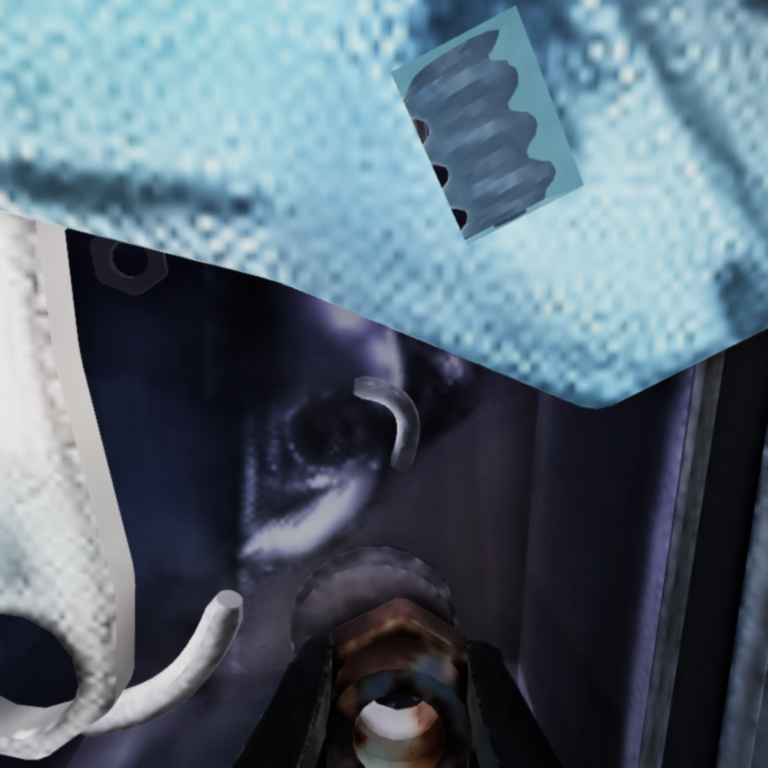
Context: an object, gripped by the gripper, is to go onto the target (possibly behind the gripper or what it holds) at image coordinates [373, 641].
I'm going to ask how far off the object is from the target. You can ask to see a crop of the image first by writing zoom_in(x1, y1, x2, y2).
zoom_in(180, 418, 530, 768)
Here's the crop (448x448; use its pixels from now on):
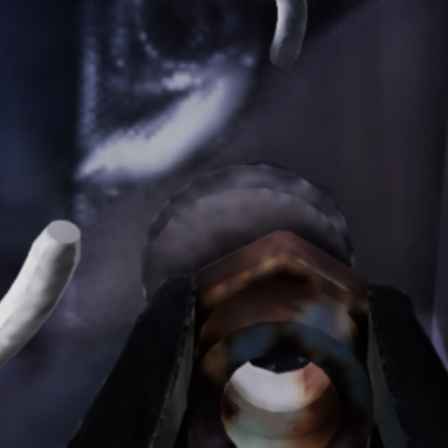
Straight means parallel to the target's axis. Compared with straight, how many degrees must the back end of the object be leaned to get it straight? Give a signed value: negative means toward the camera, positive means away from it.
+7°
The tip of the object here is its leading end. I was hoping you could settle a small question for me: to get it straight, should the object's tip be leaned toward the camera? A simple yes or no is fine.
Yes
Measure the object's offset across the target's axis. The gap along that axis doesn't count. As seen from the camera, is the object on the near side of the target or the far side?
far
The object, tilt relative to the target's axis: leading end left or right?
right
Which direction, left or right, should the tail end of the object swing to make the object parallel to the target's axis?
right
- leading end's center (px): (279, 321)
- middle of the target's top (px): (248, 285)
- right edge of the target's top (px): (353, 279)
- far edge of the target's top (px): (252, 374)
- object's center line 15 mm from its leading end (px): (280, 402)
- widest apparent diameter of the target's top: 209 px
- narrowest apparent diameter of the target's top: 180 px
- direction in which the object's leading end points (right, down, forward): [0.03, -0.09, 1.00]
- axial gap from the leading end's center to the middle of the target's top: 2.9 mm
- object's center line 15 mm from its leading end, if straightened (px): (286, 416)
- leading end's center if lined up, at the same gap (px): (248, 299)
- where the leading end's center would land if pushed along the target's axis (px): (278, 307)
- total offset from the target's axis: 5.7 mm
